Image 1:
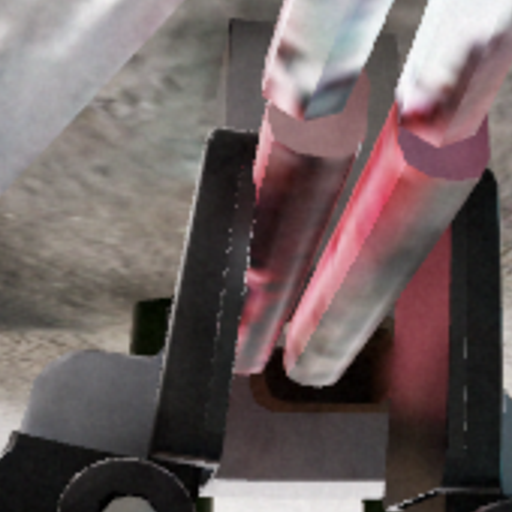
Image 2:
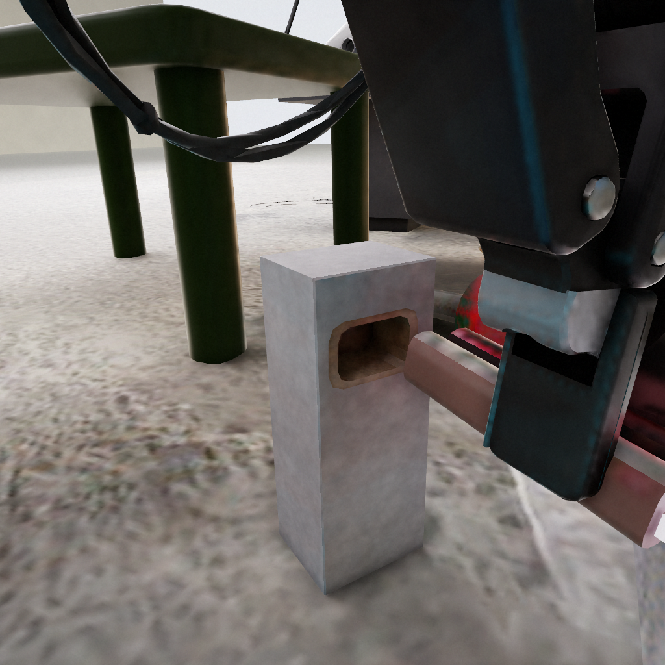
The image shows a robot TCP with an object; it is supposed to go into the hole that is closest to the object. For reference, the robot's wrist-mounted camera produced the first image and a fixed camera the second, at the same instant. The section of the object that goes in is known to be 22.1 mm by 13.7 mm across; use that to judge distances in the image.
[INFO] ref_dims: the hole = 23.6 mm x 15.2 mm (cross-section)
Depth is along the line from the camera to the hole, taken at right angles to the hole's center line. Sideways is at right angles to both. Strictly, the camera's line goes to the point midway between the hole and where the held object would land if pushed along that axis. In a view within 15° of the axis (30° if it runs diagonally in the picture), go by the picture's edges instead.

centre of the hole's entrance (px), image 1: (332, 362)
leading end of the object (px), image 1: (279, 342)
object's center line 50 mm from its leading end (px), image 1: (353, 182)
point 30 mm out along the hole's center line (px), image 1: (375, 311)
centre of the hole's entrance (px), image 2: (374, 348)
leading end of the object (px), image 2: (438, 353)
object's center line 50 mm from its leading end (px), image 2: (614, 460)
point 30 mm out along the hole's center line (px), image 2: (452, 389)
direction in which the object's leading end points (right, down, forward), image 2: [-0.51, -0.37, 0.78]
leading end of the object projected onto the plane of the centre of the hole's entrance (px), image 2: (408, 339)
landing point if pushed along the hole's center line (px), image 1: (268, 361)

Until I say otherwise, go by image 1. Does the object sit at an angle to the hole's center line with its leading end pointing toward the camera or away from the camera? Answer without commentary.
toward

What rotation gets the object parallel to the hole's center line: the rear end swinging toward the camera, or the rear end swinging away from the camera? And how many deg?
toward, 4.4 degrees

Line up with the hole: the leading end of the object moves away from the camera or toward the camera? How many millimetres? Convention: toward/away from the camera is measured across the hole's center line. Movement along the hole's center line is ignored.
away, 6.4 mm

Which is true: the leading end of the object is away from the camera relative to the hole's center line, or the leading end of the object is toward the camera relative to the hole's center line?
toward

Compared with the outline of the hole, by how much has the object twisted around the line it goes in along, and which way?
Clockwise, 6.9°.

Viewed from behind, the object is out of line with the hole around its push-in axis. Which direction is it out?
Clockwise

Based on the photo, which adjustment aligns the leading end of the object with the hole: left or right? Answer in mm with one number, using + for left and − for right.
-9.4

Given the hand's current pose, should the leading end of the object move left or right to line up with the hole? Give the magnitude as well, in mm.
right, 9.4 mm

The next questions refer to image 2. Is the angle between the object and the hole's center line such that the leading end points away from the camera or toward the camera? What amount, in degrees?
toward, 2.2 degrees

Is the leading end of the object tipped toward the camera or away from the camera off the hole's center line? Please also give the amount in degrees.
toward, 2.2 degrees

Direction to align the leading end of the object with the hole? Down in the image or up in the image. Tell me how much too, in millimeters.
down, 6.2 mm

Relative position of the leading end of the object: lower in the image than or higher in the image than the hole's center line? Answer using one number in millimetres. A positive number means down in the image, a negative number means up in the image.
-6.2
